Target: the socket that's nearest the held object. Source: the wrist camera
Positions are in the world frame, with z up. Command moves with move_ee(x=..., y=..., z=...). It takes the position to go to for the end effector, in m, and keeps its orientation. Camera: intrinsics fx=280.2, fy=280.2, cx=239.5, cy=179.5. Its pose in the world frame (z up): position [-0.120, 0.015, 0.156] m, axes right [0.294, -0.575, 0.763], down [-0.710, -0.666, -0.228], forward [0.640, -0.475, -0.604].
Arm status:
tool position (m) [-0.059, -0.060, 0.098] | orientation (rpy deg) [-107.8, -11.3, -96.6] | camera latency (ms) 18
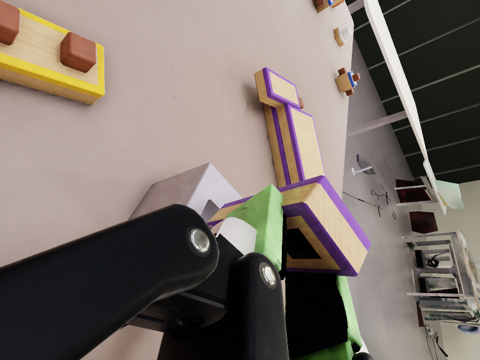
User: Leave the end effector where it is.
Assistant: move_ee(x=-0.059, y=-0.060, z=0.098)
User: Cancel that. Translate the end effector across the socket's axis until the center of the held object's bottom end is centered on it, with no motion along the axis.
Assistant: move_ee(x=-0.056, y=-0.058, z=0.098)
